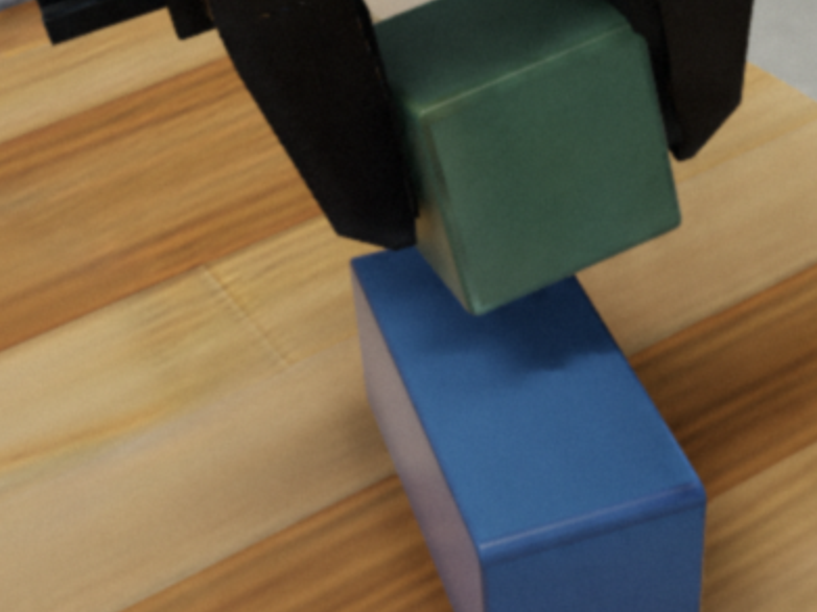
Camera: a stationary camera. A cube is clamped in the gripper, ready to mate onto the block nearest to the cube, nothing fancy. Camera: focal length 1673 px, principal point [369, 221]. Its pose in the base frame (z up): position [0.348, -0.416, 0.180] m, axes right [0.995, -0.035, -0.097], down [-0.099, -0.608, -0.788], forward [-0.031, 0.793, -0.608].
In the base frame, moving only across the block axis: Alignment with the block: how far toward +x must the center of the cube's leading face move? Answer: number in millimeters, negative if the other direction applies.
-5
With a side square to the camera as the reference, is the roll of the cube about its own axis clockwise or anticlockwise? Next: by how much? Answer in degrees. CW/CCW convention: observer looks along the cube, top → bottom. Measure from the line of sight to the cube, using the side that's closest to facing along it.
anticlockwise, 17°
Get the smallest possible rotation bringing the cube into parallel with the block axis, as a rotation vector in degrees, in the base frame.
[6, 9, 0]
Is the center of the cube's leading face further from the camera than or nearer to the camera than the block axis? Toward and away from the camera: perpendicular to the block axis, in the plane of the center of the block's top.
further
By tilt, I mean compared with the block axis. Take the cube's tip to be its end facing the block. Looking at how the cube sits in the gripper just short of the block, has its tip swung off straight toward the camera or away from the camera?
Its tip has swung 6° toward the camera.
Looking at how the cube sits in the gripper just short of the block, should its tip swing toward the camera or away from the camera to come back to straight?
Its tip should swing 6° away from the camera.
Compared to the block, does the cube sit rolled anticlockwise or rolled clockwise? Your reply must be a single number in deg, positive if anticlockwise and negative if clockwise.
+6
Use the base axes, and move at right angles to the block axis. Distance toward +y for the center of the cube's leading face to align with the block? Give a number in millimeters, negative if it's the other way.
-13
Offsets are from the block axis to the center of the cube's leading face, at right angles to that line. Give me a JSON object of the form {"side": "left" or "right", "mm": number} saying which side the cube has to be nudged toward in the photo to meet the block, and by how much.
{"side": "left", "mm": 4}
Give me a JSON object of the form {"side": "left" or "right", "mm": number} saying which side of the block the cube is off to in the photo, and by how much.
{"side": "right", "mm": 4}
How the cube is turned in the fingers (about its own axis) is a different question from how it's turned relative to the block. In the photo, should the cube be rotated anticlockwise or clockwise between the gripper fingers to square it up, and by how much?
It should be rotated 7° clockwise between the fingers.
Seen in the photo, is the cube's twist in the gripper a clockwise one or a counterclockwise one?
It's a counterclockwise twist.
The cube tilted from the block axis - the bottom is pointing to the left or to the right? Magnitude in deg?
right, 10°
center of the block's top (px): [510, 360]
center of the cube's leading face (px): [534, 227]
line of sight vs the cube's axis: 58°
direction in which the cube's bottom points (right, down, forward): [0.26, 0.82, 0.51]
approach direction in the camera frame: [0.10, 0.79, 0.61]
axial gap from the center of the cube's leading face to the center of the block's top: 12 mm
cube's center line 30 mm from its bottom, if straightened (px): [524, 34]
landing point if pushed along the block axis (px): [537, 295]
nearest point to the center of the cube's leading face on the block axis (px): [506, 291]
